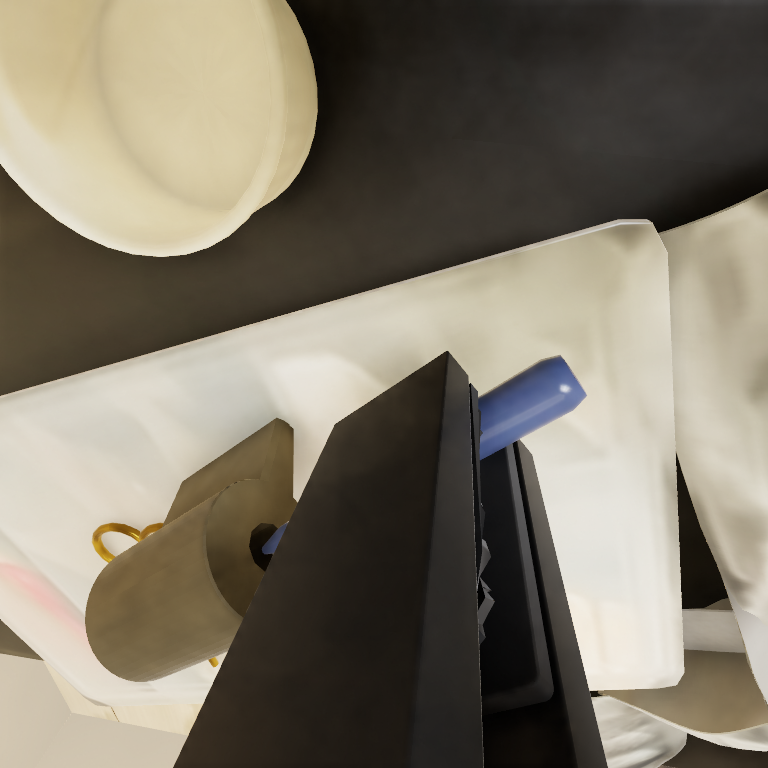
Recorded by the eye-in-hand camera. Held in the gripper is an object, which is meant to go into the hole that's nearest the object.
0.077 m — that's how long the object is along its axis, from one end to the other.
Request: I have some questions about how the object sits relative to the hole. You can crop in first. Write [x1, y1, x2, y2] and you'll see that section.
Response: [200, 490, 320, 610]
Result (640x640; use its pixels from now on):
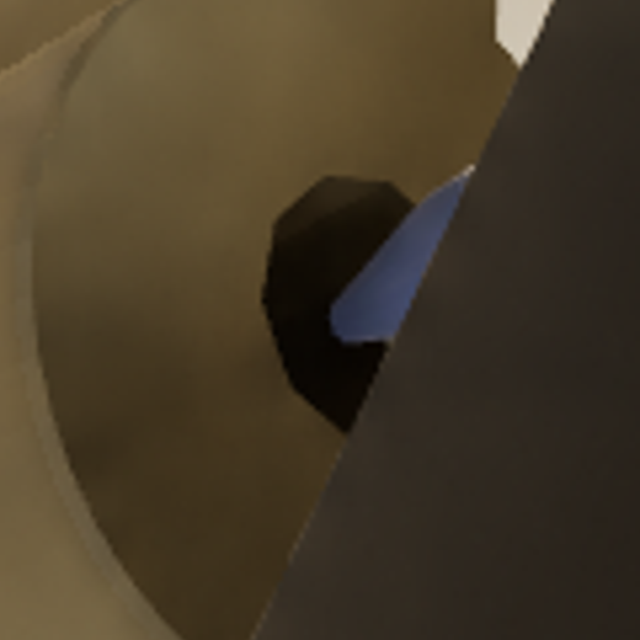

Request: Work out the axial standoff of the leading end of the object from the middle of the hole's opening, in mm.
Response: 2 mm

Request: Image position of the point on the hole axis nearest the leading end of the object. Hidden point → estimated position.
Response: [402, 291]

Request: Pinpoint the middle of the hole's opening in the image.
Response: [373, 307]

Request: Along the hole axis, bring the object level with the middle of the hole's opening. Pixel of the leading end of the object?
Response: [317, 336]

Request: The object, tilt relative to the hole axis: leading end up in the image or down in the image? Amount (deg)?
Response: Down, 2 degrees

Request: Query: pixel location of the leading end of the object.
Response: [347, 320]

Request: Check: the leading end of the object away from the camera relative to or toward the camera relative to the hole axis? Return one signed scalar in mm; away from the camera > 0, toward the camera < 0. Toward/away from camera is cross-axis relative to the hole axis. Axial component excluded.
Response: -4

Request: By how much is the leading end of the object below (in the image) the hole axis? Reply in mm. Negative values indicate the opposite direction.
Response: 0

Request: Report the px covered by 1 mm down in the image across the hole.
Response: 22.6

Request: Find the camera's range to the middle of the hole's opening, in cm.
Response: 11.8 cm
